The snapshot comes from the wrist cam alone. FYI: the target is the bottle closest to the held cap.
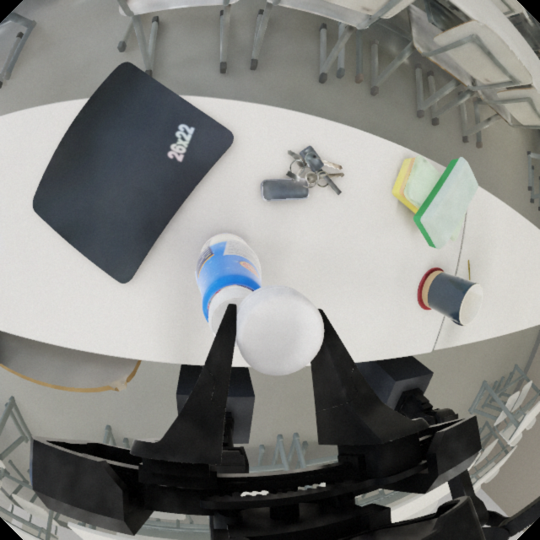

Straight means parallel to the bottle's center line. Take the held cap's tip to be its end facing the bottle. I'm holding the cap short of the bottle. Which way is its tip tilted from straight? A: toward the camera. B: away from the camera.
B
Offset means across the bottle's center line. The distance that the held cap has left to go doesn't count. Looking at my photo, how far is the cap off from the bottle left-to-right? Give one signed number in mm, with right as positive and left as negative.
+18 mm
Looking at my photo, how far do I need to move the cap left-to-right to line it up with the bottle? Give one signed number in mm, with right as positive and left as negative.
-18 mm
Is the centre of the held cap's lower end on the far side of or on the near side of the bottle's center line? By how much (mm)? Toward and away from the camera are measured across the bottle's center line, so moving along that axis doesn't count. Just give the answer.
3 mm to the near side
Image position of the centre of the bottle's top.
(237, 322)
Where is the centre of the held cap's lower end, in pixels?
(273, 323)
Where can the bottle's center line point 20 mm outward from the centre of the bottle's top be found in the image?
(241, 339)
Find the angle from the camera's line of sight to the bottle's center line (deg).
26
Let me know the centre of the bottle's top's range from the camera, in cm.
14.8 cm
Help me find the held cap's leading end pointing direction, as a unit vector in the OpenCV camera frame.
[-0.20, -0.12, 0.97]
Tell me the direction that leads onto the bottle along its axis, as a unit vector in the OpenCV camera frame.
[-0.20, -0.23, 0.95]
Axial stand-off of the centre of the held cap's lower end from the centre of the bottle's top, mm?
20 mm
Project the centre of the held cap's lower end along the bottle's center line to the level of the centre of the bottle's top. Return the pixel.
(266, 308)
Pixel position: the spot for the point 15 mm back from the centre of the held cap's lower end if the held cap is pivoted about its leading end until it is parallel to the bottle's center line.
(280, 337)
